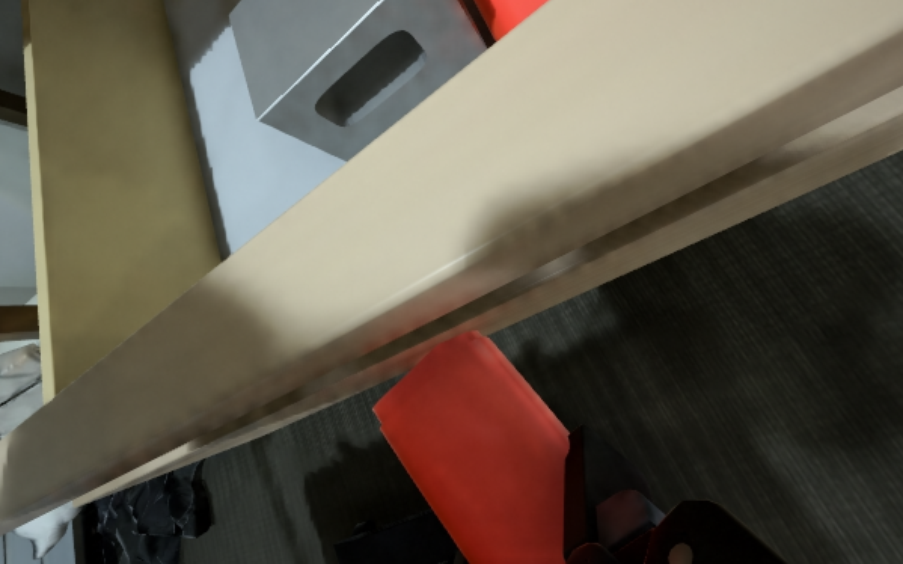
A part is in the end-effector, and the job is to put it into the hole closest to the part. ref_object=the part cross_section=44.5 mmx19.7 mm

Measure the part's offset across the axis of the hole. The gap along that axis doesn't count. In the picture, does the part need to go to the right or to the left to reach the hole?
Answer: It needs to go to the right.
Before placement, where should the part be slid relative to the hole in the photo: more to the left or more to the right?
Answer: It should be slid more to the right.
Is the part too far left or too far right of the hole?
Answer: left
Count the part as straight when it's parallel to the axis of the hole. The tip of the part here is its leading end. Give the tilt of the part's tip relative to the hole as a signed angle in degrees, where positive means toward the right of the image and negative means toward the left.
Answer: -18°
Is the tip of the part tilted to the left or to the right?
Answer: The tip is tilted to the left.
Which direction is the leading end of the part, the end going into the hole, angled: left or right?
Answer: left
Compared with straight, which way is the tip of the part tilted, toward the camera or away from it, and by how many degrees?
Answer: Away from the camera, 10°
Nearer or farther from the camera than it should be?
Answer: farther
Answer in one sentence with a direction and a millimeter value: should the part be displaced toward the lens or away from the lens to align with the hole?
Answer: It should be displaced 13.6 mm toward the lens.
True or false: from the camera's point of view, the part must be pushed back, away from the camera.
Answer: False
